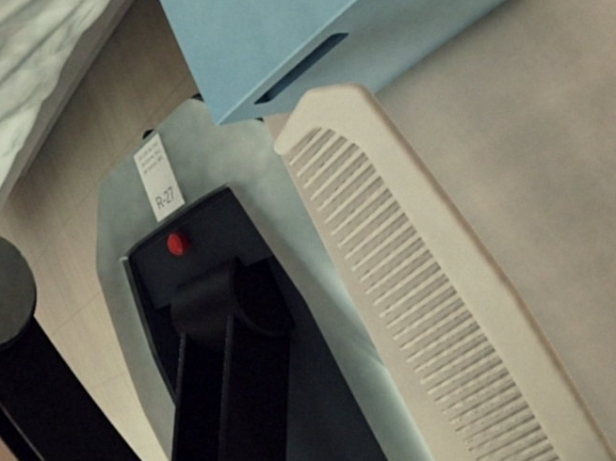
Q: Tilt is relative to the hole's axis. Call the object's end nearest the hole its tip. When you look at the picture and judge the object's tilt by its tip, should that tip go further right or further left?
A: The tip should go further right.
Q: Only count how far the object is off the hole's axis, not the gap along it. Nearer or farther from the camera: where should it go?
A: farther
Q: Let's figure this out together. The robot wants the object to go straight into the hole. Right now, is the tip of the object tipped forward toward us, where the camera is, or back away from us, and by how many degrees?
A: Forward toward us, 3 degrees.
